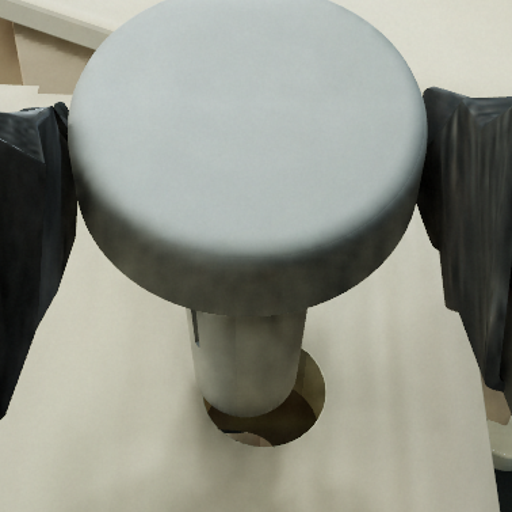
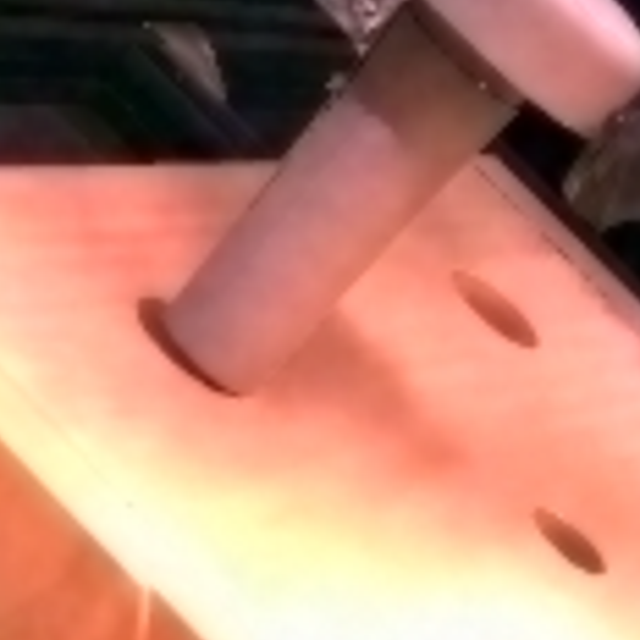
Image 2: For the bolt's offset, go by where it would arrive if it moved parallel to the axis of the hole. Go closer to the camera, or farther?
Farther.
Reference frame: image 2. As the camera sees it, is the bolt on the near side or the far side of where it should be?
the near side
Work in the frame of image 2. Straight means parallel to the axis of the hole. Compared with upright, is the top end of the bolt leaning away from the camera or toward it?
away
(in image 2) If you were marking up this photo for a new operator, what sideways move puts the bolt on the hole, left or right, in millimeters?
Left, 1.7 mm
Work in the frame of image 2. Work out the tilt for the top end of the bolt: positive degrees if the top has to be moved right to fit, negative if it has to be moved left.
-2.5°
